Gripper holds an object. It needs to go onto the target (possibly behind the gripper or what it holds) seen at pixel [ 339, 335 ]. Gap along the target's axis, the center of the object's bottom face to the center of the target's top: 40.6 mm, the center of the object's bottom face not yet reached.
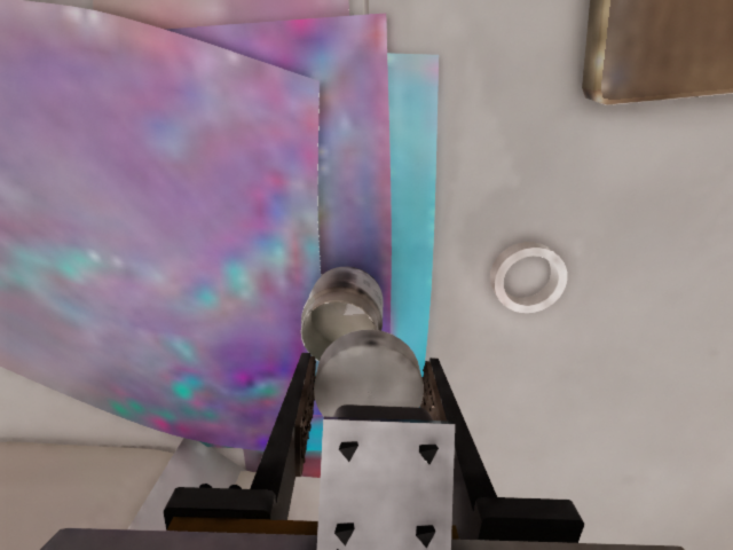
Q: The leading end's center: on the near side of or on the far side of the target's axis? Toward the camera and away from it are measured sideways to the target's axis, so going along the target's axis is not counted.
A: Near side

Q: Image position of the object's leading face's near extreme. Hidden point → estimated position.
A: (376, 329)

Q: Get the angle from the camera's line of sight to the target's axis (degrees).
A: 31 degrees

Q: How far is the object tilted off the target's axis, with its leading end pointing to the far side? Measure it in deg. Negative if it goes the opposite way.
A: +2

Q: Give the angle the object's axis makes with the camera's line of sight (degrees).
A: 34 degrees

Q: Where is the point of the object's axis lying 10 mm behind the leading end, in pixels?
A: (368, 386)

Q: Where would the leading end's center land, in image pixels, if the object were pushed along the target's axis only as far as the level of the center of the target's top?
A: (371, 332)

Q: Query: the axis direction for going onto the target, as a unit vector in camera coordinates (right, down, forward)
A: [0.05, -0.36, 0.93]

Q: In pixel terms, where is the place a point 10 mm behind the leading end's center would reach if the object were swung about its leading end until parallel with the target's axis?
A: (367, 387)

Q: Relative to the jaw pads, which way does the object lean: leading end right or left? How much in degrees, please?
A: 0 degrees

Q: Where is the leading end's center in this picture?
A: (368, 374)

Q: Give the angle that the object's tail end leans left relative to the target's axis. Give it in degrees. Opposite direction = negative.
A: -3
